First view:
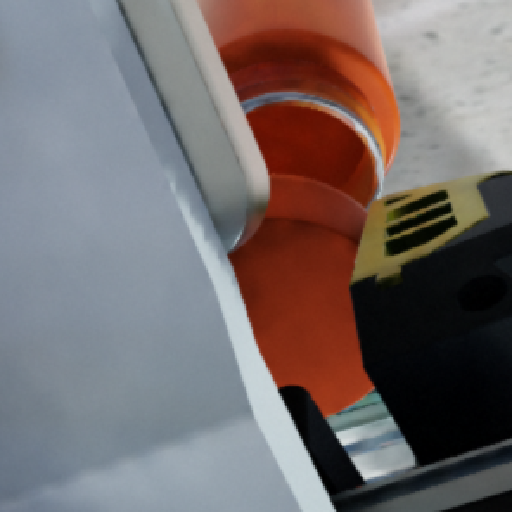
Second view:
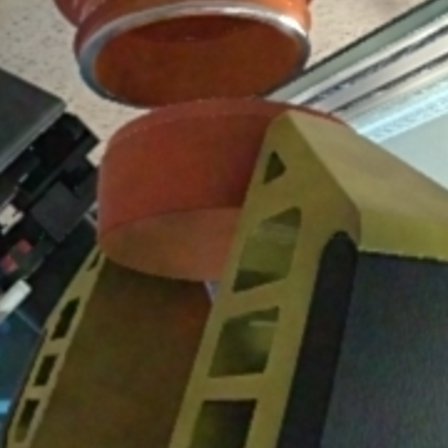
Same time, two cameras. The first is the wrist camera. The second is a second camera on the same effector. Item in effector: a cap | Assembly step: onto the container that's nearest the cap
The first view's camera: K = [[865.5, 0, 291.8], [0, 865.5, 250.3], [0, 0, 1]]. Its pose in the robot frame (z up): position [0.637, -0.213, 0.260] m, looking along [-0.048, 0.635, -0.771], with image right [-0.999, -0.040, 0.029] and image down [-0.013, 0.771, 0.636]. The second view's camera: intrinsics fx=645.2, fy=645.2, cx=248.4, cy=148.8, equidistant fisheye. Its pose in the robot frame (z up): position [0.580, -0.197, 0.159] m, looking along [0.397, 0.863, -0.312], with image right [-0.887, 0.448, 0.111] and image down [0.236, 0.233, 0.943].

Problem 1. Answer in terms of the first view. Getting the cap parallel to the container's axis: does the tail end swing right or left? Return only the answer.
Right
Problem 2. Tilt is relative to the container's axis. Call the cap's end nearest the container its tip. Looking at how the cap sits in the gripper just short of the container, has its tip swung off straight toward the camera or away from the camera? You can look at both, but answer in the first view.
Its tip has swung 8° away from the camera.
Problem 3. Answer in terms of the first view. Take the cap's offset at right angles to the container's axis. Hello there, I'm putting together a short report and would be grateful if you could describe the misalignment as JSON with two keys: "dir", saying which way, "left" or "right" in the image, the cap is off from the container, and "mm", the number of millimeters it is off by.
{"dir": "left", "mm": 3}
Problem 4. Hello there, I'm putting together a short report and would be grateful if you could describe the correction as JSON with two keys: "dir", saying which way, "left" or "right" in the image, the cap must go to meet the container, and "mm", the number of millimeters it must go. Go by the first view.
{"dir": "right", "mm": 3}
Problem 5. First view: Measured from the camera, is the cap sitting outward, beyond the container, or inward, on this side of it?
Outward
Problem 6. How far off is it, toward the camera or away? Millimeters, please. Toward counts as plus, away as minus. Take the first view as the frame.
-16 mm
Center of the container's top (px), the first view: [287, 181]
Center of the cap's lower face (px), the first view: [276, 278]
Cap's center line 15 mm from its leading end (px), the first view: [274, 320]
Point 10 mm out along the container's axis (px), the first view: [288, 209]
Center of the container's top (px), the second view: [195, 68]
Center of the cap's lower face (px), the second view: [235, 160]
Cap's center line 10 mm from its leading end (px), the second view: [235, 209]
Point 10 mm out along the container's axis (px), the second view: [200, 121]
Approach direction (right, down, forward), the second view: [-0.11, -0.94, 0.31]
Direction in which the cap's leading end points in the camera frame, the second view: [-0.01, -0.91, 0.41]
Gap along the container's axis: 13 mm
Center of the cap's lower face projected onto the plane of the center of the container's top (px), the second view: [228, 99]
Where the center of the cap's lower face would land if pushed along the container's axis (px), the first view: [275, 241]
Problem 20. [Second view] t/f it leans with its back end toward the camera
true
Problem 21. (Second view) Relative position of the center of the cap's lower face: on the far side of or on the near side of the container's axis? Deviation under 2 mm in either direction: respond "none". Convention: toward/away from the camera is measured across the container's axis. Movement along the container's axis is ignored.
Far side
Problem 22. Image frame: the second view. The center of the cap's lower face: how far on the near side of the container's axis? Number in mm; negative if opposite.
-15
